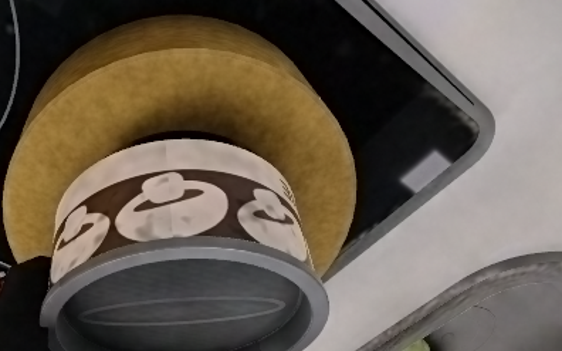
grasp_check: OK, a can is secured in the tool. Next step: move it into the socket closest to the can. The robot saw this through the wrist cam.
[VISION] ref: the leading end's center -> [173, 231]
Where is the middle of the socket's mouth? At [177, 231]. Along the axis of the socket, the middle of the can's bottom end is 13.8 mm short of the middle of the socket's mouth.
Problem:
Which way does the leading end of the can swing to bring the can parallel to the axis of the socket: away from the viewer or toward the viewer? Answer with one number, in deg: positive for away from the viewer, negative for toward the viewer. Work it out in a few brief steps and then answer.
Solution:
If it were straight, the can would be seen about 36° from end-on
It's seen about 51° from end-on
Its rear end leans 51 - 36 = 15° away from the viewer, so its leading end points toward the viewer
Answer: 15
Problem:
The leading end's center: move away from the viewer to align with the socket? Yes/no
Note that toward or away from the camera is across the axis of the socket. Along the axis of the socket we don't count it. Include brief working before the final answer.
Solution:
Leading end at [173, 231], socket at [177, 231]
Gap along the axis ≈ 13.8 mm
Pushed straight in, it lands at [170, 203]
Its miss has a component of 28.3 px toward the viewer
Scale that way ≈ 2.77 px/mm
Offset = 28.3 / 2.77 = 10.2 mm
Answer: Yes
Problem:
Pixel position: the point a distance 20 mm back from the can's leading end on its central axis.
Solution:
[178, 294]
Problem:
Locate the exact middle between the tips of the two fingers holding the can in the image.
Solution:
[116, 307]
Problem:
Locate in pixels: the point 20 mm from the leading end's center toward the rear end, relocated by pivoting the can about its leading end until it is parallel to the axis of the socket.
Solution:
[179, 281]
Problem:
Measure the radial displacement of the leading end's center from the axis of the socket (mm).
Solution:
10.3
